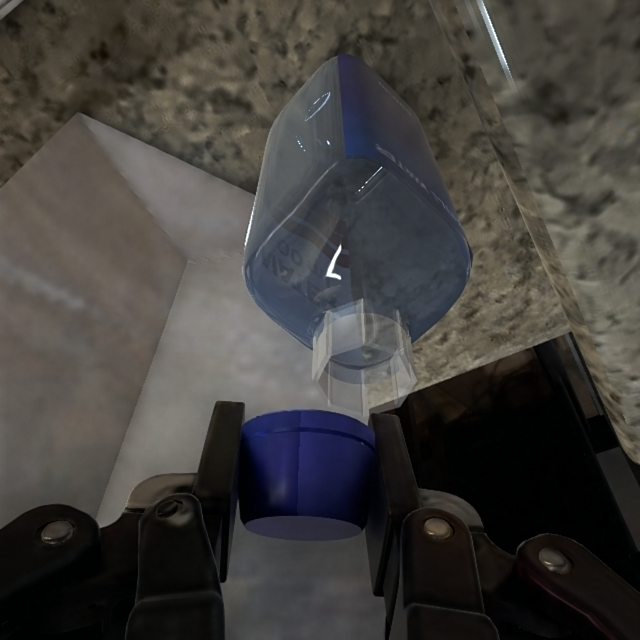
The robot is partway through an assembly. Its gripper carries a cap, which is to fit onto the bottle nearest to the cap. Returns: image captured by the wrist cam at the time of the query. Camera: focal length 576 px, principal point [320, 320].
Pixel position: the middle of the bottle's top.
[364, 381]
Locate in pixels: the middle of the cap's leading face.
[307, 433]
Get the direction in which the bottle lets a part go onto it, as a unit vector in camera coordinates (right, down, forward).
[0.02, -0.62, 0.79]
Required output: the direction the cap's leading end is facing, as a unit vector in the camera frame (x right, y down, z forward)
[0.03, -0.85, 0.52]
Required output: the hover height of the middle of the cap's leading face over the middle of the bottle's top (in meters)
0.0145
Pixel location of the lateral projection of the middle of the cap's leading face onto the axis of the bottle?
[367, 425]
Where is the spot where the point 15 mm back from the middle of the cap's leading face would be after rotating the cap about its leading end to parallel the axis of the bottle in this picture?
[304, 487]
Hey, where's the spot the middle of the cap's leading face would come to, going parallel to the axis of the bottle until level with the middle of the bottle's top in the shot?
[309, 389]
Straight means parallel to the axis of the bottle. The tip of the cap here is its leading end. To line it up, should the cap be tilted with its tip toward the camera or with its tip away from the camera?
Tilt it 20° with its tip away from the camera.
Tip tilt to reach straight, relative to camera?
20° away from the camera.
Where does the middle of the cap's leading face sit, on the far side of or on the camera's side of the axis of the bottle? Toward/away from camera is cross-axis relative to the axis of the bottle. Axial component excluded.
Far side
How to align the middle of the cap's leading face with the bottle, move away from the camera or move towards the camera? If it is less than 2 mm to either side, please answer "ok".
Towards
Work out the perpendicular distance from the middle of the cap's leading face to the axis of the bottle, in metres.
0.0141
